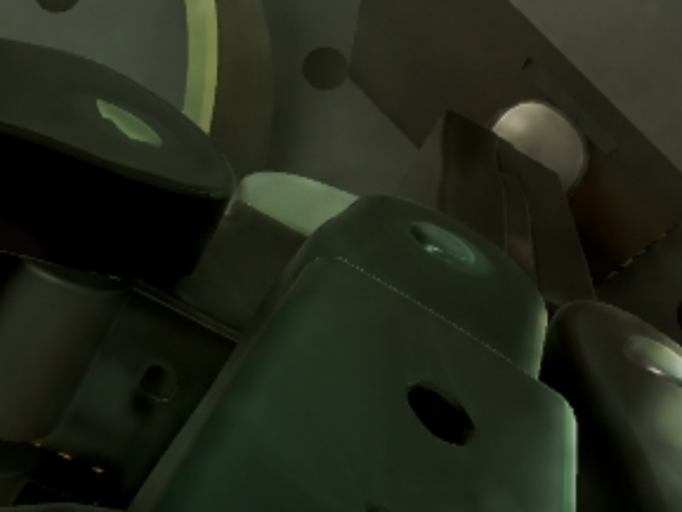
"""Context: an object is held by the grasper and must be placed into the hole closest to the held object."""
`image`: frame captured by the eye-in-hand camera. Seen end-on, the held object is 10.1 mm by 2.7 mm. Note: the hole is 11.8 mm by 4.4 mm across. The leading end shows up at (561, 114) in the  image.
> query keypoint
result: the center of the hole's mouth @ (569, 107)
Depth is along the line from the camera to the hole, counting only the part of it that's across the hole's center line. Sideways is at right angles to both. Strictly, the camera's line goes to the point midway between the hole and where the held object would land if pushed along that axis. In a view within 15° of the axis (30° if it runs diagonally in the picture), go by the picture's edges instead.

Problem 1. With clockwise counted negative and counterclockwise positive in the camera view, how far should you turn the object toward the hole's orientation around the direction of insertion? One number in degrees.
+8°
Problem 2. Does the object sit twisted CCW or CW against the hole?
It sits twisted 8° CW.
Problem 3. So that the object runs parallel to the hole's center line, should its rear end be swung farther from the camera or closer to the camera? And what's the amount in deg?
0°
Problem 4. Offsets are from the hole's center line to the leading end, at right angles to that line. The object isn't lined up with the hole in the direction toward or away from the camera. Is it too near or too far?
Too far
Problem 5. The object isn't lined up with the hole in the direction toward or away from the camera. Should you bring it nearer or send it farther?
Nearer
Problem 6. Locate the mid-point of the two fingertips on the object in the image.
(441, 234)
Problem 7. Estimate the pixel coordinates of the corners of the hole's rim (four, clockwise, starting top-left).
(528, 54), (620, 146), (609, 158), (520, 69)
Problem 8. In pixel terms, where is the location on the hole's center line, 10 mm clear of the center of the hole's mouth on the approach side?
(493, 177)
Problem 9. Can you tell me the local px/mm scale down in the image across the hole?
10.8
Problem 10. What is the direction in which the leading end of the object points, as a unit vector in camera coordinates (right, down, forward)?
[0.59, -0.75, 0.30]
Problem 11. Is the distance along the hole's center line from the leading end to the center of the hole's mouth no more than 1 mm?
yes
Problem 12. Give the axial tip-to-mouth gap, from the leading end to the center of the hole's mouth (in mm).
0.4
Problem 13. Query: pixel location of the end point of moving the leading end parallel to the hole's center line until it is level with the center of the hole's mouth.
(565, 111)
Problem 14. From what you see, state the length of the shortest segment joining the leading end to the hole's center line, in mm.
1.6
